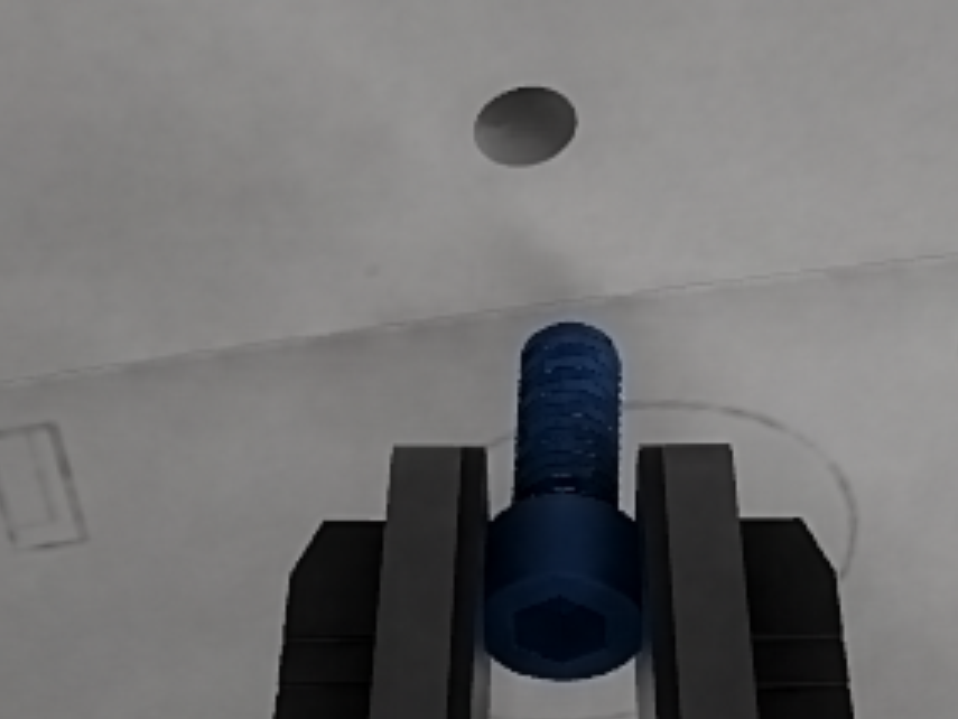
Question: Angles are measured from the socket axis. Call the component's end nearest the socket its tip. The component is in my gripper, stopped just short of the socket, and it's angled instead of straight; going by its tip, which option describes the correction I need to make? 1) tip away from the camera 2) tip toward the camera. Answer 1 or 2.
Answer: 2

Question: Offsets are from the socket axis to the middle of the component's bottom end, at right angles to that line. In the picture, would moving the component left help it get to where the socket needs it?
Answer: No

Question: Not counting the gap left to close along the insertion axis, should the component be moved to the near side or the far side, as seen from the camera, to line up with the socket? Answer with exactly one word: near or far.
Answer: near

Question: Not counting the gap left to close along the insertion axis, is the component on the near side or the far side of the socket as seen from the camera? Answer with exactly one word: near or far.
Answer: far

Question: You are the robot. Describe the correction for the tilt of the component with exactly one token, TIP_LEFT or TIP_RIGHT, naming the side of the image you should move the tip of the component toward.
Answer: TIP_LEFT

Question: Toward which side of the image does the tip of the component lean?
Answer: Right
